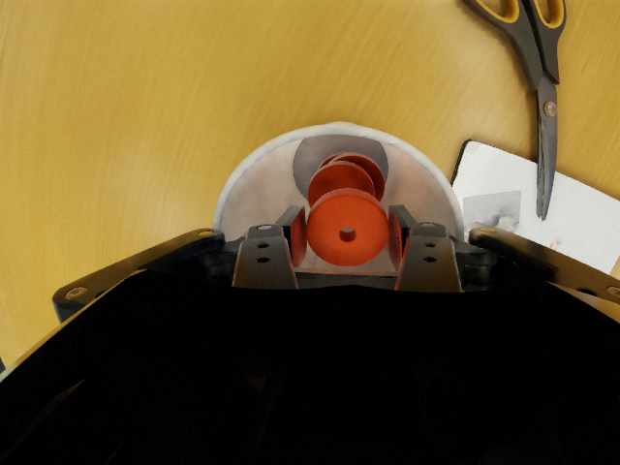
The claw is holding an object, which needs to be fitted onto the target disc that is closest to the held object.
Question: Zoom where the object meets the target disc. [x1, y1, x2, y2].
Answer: [270, 140, 410, 280]
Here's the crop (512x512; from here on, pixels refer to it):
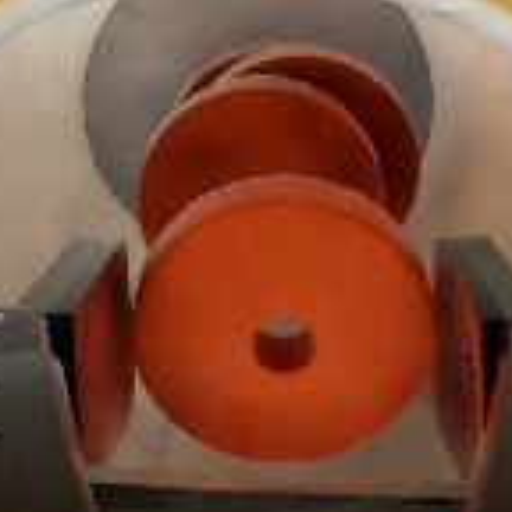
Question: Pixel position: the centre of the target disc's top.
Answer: [261, 212]
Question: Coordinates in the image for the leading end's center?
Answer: [283, 306]
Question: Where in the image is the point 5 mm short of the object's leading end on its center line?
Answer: [283, 326]
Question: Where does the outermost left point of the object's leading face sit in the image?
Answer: [137, 304]
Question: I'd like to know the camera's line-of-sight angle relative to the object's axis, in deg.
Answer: 30
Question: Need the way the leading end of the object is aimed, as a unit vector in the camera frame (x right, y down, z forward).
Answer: [0.09, -0.52, 0.85]
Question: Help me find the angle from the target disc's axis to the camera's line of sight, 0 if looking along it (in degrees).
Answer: 22
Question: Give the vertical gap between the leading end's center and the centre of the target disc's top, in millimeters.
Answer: 28
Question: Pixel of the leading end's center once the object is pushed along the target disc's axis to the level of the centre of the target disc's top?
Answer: [282, 223]
